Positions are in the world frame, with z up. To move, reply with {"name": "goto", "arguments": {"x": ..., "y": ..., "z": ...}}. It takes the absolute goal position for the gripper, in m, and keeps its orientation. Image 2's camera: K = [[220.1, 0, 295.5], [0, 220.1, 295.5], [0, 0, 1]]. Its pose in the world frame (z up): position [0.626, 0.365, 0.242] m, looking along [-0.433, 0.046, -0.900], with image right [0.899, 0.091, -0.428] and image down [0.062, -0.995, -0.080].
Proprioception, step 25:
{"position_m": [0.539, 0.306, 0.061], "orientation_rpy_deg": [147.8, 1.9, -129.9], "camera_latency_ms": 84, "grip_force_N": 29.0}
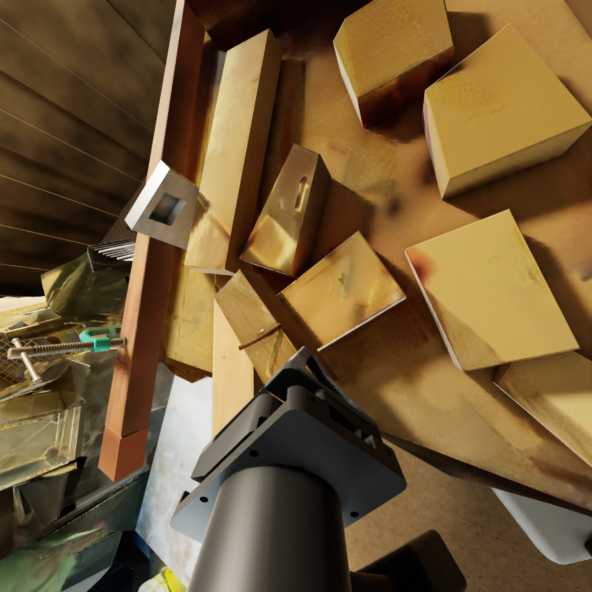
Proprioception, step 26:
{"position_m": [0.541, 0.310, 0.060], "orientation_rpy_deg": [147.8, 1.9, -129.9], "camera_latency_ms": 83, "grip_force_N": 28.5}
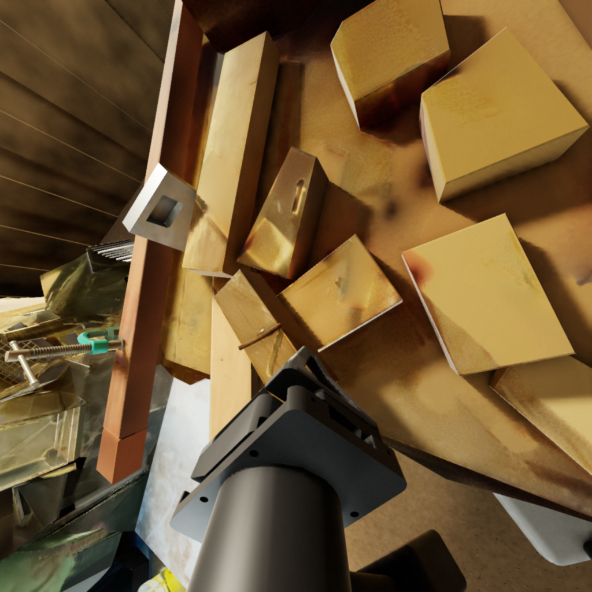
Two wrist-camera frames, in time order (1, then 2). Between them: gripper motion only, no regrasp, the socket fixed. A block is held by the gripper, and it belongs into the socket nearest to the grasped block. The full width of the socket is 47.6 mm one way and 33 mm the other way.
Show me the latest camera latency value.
83 ms
